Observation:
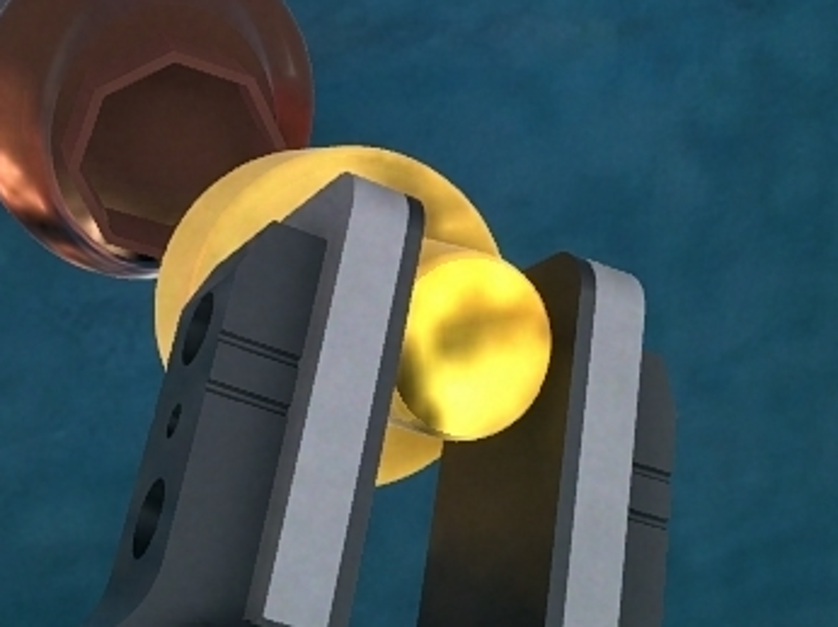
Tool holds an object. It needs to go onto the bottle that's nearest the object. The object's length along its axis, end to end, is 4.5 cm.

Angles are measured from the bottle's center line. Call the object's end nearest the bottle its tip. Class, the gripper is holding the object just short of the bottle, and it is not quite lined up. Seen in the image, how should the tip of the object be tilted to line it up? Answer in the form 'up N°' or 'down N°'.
up 14°
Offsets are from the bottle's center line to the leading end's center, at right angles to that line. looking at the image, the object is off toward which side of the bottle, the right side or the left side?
the right side
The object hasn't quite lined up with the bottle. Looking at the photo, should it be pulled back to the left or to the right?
It should be pulled back to the left.
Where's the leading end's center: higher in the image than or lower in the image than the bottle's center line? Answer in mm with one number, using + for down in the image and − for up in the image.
8.7
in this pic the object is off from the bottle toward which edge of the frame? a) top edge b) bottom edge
b
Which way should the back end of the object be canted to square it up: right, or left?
It should be canted left.
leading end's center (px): x=303, y=305
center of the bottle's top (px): x=179, y=162
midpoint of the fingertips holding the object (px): x=436, y=325
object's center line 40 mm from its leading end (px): x=447, y=341
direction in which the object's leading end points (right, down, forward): [-0.33, 0.00, 0.94]
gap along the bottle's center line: 35.9 mm
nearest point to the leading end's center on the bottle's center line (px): x=223, y=237
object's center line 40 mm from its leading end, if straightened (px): x=404, y=454
